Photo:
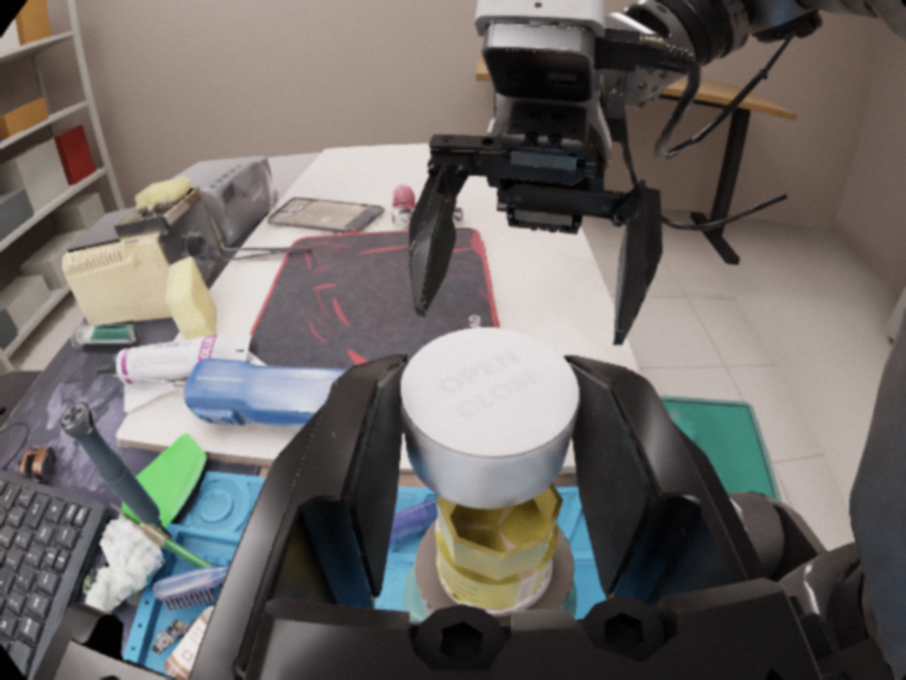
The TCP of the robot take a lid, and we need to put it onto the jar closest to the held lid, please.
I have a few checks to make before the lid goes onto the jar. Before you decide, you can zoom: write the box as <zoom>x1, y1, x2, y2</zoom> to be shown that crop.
<zoom>340, 310, 630, 600</zoom>
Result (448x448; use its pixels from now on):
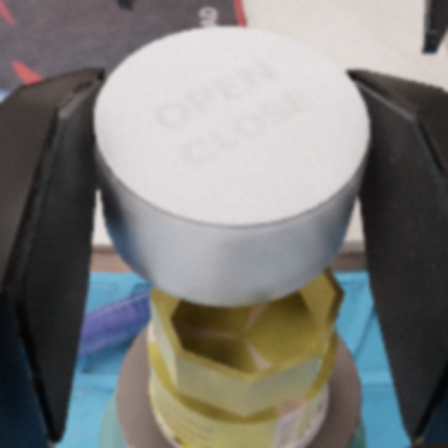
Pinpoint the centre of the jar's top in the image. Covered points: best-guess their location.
[247, 294]
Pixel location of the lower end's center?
[227, 198]
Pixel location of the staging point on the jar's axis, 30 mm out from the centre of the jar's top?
[260, 170]
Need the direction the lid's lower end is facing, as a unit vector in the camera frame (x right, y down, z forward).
[0.01, 0.77, 0.64]
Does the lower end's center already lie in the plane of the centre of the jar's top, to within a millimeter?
No
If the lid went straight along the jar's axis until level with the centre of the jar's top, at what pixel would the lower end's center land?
[223, 271]
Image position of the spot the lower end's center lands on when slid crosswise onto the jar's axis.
[255, 223]
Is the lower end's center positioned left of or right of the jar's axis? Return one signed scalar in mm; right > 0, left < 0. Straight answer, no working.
-4.1
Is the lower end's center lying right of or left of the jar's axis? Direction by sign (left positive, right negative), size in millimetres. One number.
4.1
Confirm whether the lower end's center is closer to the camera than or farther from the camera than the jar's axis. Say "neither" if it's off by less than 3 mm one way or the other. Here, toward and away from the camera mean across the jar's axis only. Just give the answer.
Farther
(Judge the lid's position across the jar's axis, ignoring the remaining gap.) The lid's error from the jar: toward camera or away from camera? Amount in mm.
Away from camera, 3.9 mm.
